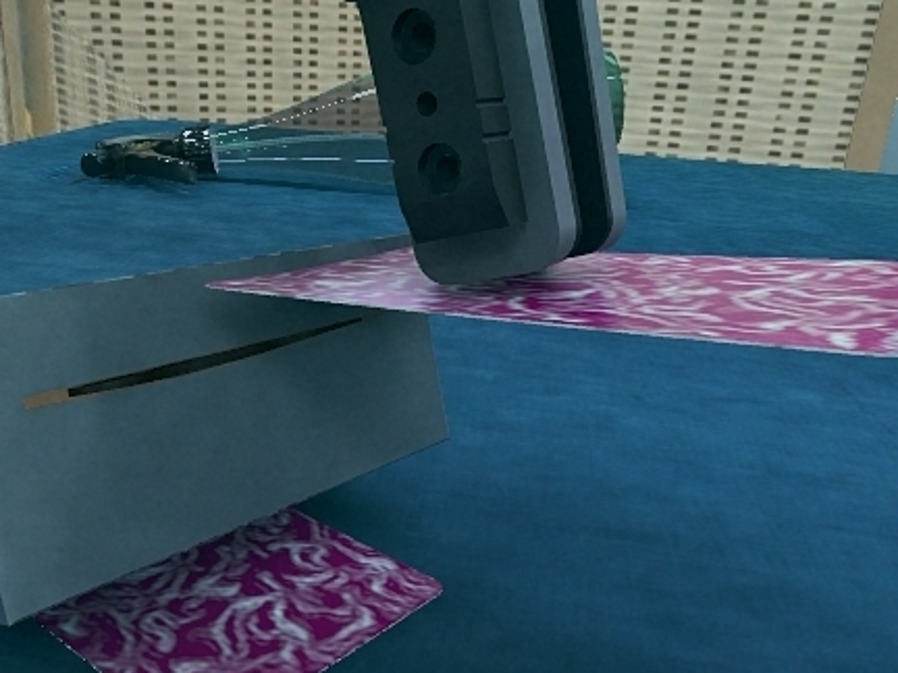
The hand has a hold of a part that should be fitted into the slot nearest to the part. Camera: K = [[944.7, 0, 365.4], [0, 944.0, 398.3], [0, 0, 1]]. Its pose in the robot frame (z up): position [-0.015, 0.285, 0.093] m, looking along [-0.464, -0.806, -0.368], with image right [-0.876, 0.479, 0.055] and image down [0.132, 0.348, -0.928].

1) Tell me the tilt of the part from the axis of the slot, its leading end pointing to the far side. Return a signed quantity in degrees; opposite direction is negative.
-5

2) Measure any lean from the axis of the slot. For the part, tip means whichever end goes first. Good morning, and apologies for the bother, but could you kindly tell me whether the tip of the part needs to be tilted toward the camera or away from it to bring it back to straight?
Away

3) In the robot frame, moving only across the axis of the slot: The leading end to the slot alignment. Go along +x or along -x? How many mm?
+x, 16.6 mm

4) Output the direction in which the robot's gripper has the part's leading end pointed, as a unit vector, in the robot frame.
[0.42, -0.90, -0.14]

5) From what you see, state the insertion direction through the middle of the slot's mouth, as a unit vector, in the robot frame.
[0.33, -0.89, -0.33]

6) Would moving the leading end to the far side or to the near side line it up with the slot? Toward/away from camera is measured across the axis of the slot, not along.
Near side

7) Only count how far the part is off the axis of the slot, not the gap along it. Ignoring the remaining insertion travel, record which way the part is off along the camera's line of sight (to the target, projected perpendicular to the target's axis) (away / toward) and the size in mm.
Away, 18.3 mm

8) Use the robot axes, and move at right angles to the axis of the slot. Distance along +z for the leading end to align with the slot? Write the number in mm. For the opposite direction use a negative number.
-10.1

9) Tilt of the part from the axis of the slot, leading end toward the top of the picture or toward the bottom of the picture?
Up

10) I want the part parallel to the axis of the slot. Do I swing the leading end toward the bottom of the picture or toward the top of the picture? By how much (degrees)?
Down, 11°

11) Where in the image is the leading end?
(324, 264)

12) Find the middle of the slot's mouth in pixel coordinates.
(236, 354)

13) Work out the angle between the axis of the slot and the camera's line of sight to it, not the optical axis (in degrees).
39°

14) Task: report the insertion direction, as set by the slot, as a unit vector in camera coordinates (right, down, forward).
[-0.73, 0.04, 0.68]

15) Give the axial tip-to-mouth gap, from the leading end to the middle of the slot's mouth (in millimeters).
3.5 mm

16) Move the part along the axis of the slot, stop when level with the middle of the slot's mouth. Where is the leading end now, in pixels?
(309, 267)
